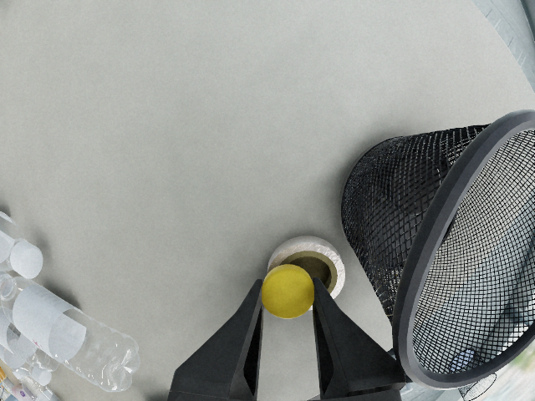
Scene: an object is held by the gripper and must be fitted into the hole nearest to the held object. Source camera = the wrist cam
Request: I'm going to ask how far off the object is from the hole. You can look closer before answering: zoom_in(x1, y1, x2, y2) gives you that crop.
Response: zoom_in(190, 210, 340, 360)
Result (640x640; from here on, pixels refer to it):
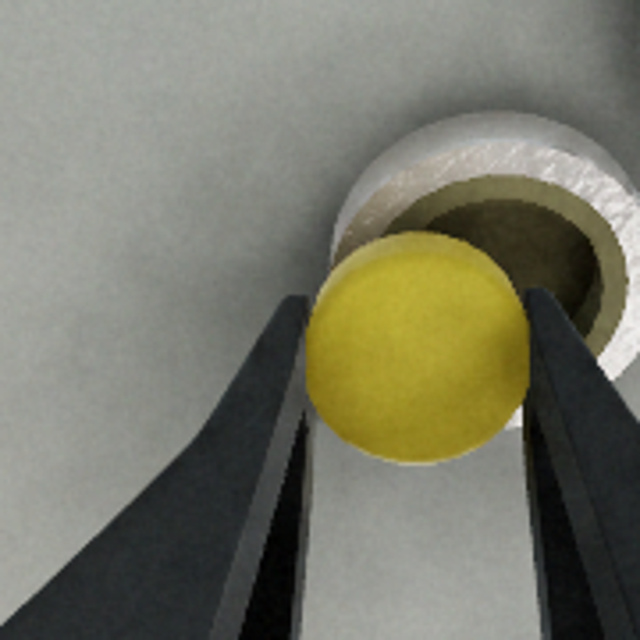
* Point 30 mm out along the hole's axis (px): (513, 423)
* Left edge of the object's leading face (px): (309, 342)
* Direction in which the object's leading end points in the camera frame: [0.07, 0.06, 1.00]
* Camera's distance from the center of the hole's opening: 15.0 cm
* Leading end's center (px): (417, 335)
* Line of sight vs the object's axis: 17°
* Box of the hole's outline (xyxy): [388, 199, 603, 384]
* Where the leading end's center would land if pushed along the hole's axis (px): (417, 312)

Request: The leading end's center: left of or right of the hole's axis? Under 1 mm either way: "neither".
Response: Left
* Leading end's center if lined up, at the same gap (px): (499, 320)

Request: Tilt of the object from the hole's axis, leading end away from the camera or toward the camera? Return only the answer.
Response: Away

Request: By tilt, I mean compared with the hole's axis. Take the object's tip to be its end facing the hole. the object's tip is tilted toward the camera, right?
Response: no
